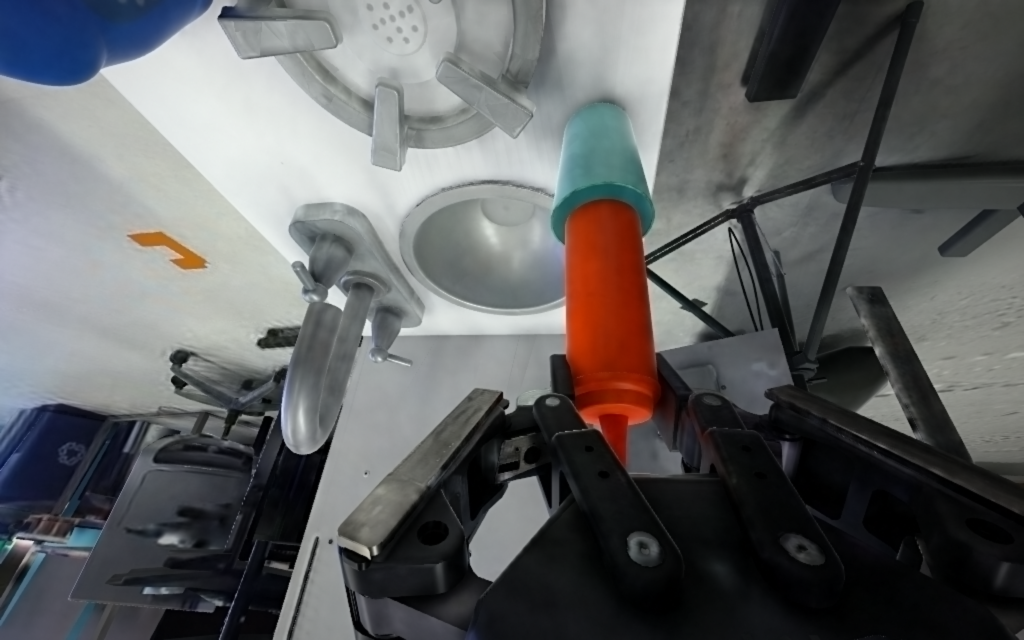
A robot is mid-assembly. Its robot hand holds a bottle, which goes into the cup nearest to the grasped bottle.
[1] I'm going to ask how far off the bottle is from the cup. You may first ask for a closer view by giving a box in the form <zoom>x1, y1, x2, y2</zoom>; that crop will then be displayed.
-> <zoom>430, 90, 860, 520</zoom>
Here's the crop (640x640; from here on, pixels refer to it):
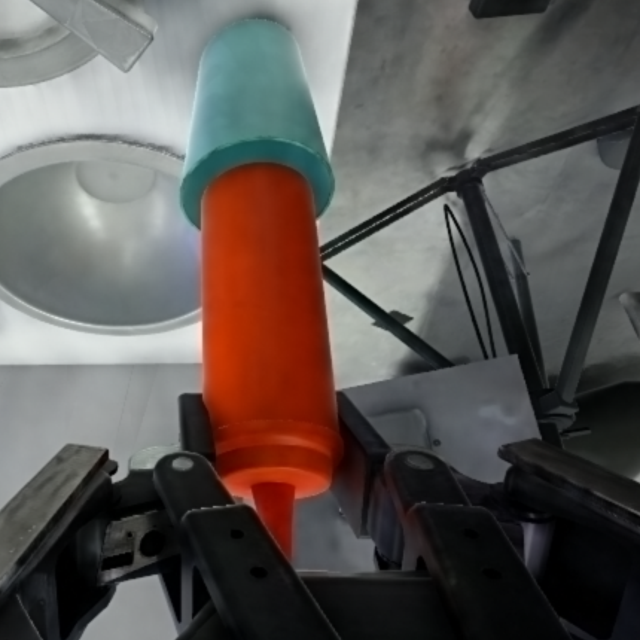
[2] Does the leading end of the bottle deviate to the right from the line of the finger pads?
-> yes
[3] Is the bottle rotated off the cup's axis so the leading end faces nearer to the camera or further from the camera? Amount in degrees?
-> 0°
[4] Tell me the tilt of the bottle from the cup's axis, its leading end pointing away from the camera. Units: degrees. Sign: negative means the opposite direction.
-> 0
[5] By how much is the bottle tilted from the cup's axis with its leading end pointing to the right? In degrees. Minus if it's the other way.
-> -1
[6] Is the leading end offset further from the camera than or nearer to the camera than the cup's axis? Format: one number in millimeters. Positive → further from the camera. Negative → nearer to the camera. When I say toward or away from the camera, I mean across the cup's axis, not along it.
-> 0.1
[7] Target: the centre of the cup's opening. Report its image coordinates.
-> [255, 197]
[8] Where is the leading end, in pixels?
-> [255, 200]
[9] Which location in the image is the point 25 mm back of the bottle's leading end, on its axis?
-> [259, 263]
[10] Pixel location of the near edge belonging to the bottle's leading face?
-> [254, 159]
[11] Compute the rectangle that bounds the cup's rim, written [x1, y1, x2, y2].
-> [182, 141, 330, 243]
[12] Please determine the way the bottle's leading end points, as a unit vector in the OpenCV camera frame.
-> [0.06, -0.87, 0.49]
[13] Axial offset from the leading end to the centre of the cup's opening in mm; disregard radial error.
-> 1.4 mm
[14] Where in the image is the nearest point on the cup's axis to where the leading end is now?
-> [255, 200]
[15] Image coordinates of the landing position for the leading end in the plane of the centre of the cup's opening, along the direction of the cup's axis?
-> [255, 197]
